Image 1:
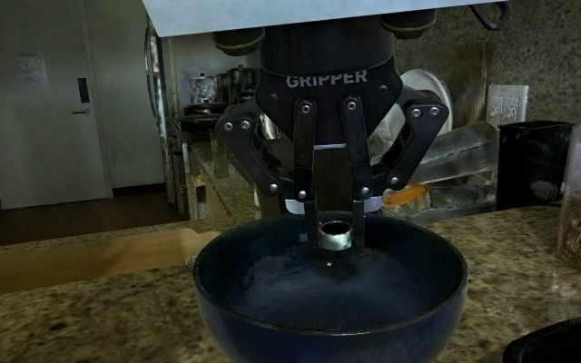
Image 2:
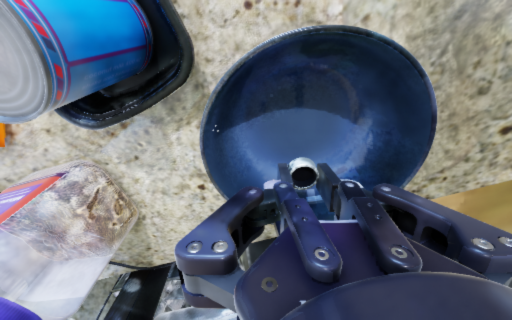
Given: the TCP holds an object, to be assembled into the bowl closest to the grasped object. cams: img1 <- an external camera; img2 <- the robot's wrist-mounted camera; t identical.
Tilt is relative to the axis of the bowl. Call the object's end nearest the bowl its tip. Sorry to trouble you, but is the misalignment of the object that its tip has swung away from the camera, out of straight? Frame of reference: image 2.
Yes

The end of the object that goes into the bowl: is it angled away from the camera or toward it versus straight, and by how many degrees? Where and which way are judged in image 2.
Away from the camera, 4°

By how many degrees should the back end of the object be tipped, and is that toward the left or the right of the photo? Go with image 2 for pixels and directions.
4°, toward the left.

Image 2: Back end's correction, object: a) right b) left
b

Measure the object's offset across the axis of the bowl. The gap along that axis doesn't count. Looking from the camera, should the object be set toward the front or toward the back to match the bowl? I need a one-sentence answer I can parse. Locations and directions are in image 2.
It should be set toward the front.

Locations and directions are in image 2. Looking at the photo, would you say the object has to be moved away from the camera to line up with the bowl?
No

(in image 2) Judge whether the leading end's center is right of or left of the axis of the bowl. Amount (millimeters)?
left, 9.5 mm

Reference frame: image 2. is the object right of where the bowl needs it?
no
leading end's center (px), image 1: [336, 242]
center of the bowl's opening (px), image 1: [326, 252]
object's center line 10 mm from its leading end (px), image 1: [335, 229]
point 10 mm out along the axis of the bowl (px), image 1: [326, 238]
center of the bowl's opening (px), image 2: [310, 157]
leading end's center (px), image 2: [301, 170]
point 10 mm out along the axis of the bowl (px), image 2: [312, 164]
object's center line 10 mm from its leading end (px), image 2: [303, 176]
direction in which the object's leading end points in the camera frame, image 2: [0.01, -0.49, 0.87]
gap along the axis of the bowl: 3.5 mm
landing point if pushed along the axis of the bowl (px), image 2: [300, 167]
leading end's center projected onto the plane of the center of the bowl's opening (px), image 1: [336, 246]
